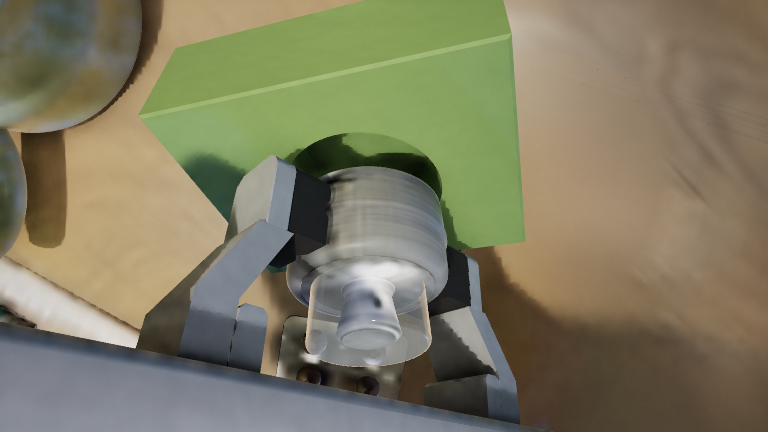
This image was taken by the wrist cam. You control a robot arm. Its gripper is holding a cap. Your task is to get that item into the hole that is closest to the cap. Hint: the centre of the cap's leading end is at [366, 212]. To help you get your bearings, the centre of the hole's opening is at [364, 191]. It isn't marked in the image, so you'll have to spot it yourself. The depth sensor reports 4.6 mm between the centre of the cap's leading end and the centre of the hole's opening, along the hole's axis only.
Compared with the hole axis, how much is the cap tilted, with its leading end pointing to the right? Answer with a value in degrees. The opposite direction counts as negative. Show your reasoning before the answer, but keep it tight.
Leading end at [366, 212]
30 mm back along its center line: [369, 316]
If it were straight, that would be at [359, 313]
The difference has a component of 10.3 px to the right
At about 4.3 px/mm, that's 10.3 / 4.3 = 2.4 mm
Its rear end leans asin(2.4 / 30) = 5° that way, so its leading end points to the left
=> -5
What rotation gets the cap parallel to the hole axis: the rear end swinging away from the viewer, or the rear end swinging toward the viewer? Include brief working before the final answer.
If it were straight, the cap would be seen about 51° from end-on
It's seen about 54° from end-on
Its rear end leans 54 - 51 = 3° away from the viewer, so its leading end points toward the viewer
=> Toward
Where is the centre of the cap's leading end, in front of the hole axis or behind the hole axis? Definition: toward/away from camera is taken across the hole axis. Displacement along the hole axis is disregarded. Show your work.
Leading end at [366, 212], hole at [364, 191]
Gap along the axis ≈ 4.6 mm
Pushed straight in, it lands at [367, 199]
Its miss has a component of 8.1 px away from the viewer
Scale that way ≈ 2.41 px/mm
Offset = 8.1 / 2.41 = 3.4 mm
=> Behind
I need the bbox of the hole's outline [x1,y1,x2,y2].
[287, 132, 441, 237]
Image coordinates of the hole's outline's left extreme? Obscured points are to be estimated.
[286, 185]
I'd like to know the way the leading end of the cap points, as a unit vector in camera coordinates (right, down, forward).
[-0.04, -0.82, 0.58]
